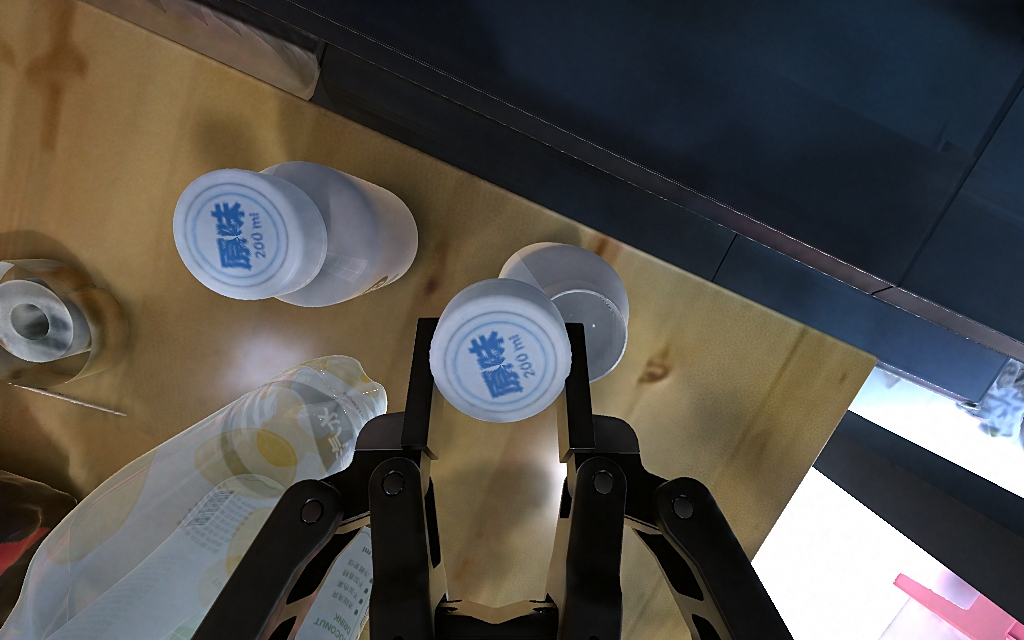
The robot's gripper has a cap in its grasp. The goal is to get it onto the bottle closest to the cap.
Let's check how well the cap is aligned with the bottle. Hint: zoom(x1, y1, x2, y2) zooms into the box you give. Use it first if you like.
zoom(230, 100, 670, 540)
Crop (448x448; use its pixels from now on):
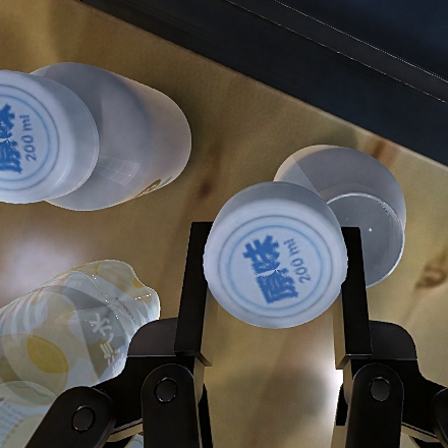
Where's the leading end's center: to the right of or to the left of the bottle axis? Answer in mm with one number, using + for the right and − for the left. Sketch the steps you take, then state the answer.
Leading end at (276, 244), bottle at (353, 241)
Gap along the axis ≈ 6.0 mm
Pushed straight on, it lands at (276, 239)
Its miss has a component of 76.8 px to the left
Scale that way ≈ 3.11 px/mm
Offset = 76.8 / 3.11 = 24.7 mm
=> -24.7
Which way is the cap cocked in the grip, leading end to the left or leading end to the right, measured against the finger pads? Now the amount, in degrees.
0°
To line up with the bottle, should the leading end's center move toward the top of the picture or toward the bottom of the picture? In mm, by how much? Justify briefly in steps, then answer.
Leading end at (276, 244), bottle at (353, 241)
Gap along the axis ≈ 6.0 mm
Pushed straight on, it lands at (276, 239)
Its miss has a component of 2.6 px toward the top of the picture
Scale that way ≈ 3.02 px/mm
Offset = 2.6 / 3.02 = 0.9 mm
=> 0.9 mm down
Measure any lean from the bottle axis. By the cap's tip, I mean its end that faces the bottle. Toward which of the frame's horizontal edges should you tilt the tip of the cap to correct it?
Toward the bottom edge
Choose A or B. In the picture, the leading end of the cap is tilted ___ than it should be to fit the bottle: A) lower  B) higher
B
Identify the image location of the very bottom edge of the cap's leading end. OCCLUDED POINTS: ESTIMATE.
(277, 300)
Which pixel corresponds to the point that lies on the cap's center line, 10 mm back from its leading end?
(275, 258)
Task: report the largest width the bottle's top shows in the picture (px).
104
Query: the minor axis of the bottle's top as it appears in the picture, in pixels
99
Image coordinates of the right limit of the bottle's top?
(405, 241)
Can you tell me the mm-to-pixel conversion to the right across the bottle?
3.1
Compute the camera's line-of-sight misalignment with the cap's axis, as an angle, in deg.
23
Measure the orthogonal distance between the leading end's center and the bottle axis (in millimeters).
24.7
